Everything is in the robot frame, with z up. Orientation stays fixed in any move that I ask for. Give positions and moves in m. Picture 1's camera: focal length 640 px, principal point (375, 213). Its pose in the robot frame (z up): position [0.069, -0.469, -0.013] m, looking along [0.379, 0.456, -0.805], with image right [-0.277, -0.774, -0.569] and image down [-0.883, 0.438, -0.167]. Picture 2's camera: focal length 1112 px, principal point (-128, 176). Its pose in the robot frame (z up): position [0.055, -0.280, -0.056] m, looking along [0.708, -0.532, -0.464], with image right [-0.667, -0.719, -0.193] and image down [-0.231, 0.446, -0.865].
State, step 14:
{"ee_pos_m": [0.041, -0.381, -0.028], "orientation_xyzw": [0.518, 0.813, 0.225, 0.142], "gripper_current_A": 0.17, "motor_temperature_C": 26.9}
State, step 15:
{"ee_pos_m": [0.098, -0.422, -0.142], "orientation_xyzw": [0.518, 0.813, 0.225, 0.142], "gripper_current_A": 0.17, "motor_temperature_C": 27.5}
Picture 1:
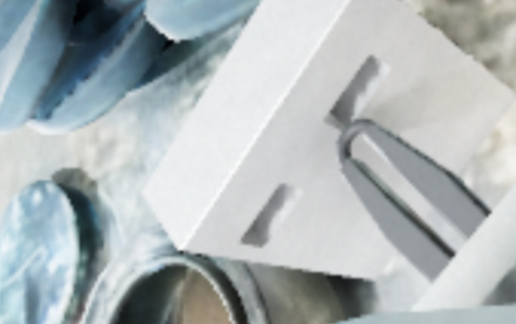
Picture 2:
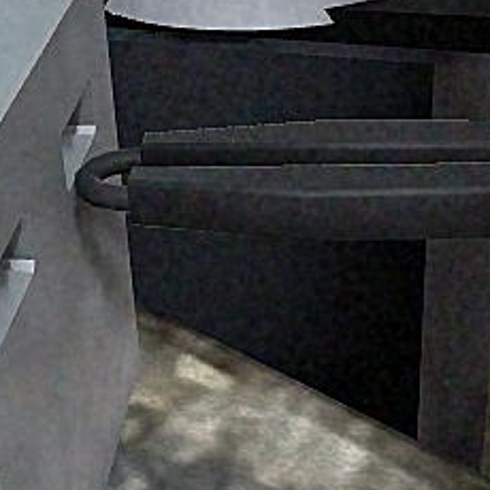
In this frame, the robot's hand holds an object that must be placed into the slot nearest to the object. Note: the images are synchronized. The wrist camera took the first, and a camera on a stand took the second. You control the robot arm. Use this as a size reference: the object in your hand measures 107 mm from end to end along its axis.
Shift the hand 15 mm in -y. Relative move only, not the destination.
[0.000, -0.015, 0.000]
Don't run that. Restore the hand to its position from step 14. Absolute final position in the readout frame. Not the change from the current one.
[0.041, -0.381, -0.028]
